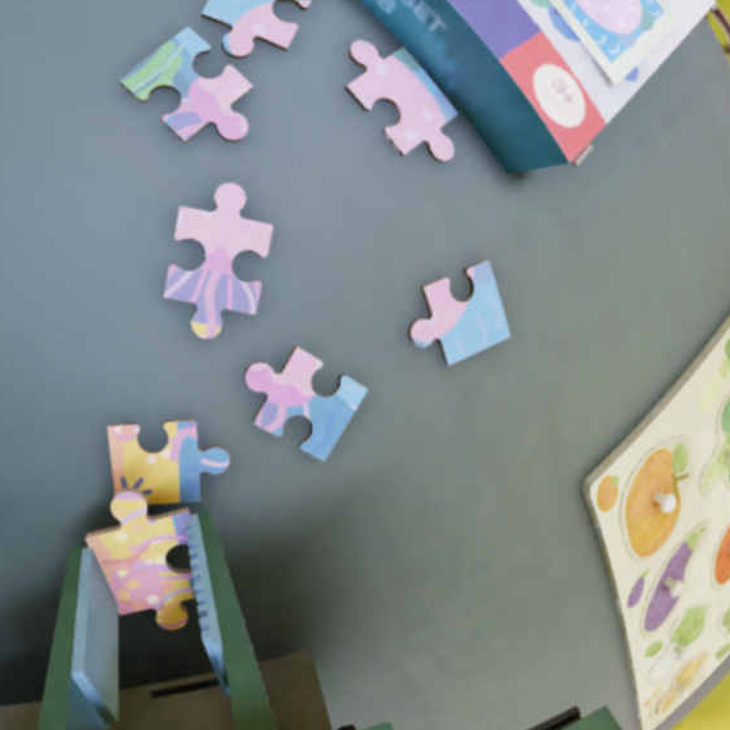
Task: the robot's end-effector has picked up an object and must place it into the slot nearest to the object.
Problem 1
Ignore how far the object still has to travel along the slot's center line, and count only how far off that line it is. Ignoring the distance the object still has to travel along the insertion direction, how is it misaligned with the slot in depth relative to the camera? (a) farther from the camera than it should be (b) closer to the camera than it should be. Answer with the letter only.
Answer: a
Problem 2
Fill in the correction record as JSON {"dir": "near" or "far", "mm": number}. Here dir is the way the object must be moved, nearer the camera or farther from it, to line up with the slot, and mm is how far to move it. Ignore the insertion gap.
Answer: {"dir": "near", "mm": 10}
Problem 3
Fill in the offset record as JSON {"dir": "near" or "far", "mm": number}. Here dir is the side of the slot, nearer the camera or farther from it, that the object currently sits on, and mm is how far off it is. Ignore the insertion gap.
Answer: {"dir": "far", "mm": 10}
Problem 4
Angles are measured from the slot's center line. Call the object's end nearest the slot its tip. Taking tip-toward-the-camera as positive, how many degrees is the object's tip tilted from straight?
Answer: 13 degrees
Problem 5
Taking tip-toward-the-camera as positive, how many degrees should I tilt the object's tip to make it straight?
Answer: -13 degrees
